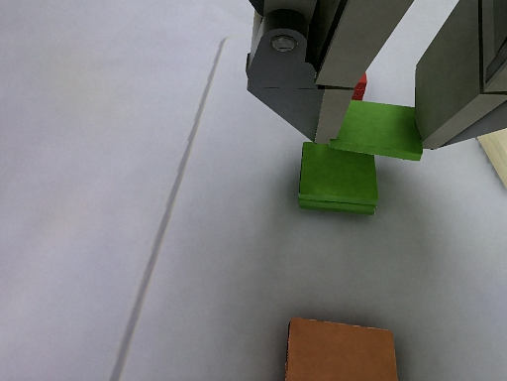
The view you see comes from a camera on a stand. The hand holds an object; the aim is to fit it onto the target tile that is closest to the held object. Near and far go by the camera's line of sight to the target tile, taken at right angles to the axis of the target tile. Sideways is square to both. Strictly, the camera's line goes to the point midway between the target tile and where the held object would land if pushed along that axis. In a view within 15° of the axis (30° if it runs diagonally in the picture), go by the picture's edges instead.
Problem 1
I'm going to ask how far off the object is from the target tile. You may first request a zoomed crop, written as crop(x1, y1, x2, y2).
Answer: crop(230, 40, 470, 280)
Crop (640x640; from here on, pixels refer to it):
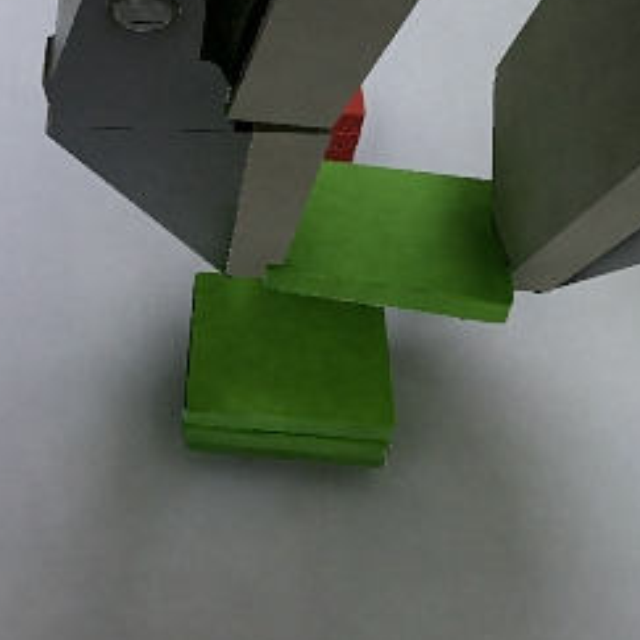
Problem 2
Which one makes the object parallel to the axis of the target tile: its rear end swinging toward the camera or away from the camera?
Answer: Toward
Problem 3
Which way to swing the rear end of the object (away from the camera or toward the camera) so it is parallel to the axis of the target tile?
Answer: Toward
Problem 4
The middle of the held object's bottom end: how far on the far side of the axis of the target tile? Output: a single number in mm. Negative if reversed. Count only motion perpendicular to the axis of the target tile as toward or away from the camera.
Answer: 5.0
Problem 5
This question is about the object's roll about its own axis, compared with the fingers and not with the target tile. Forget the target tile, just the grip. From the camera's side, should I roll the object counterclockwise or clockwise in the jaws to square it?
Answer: counterclockwise
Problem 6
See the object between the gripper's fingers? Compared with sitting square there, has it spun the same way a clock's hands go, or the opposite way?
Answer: It has spun the same way as a clock's hands, by 10°.
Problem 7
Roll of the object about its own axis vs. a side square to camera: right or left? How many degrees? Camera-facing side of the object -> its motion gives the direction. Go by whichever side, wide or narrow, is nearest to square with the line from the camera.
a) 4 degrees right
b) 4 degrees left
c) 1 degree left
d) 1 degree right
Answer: a
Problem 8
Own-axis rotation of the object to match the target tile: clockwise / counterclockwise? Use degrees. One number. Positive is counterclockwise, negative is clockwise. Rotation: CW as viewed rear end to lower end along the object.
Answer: 9
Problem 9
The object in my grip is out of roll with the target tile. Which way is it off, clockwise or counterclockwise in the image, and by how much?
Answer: Clockwise, by 9°.
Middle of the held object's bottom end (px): (388, 243)
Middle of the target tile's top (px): (288, 342)
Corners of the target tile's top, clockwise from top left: (194, 269), (383, 281), (399, 428), (182, 410)
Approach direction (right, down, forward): [0.05, 0.64, 0.77]
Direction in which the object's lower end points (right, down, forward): [0.04, 0.72, 0.69]
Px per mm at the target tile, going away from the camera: 5.5
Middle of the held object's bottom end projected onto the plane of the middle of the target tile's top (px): (362, 330)
